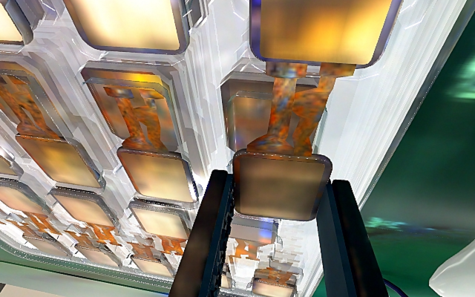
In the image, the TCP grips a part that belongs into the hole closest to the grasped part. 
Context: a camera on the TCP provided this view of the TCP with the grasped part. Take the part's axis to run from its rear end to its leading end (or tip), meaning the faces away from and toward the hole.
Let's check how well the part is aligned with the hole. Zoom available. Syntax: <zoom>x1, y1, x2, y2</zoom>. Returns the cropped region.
<zoom>180, 57, 420, 297</zoom>
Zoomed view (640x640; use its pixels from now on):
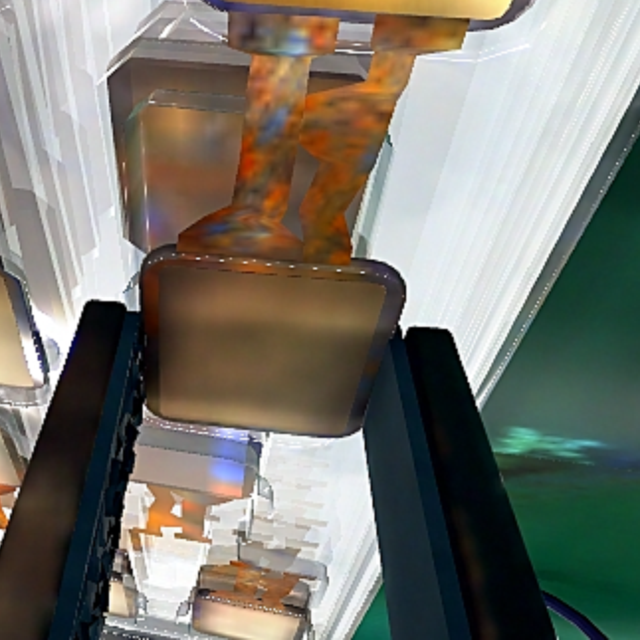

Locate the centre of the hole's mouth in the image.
(239, 314)

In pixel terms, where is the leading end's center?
(260, 343)

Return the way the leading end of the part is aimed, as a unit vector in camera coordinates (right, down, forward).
[0.13, -0.69, 0.71]

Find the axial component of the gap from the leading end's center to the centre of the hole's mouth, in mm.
5.0 mm

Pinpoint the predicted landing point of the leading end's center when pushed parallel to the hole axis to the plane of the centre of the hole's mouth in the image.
(264, 315)

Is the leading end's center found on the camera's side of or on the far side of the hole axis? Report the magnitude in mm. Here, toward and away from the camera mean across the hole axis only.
camera's side, 0.4 mm

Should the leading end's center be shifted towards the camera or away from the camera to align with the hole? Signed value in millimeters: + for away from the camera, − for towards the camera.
0.4

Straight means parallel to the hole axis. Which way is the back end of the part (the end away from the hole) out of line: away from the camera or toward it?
Toward it

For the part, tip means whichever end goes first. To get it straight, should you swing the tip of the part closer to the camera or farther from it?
closer

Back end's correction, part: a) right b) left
b

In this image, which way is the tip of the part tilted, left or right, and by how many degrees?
Left, 3 degrees

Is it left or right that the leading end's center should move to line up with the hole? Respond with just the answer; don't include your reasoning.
left

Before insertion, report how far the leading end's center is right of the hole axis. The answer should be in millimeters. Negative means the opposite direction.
3.6
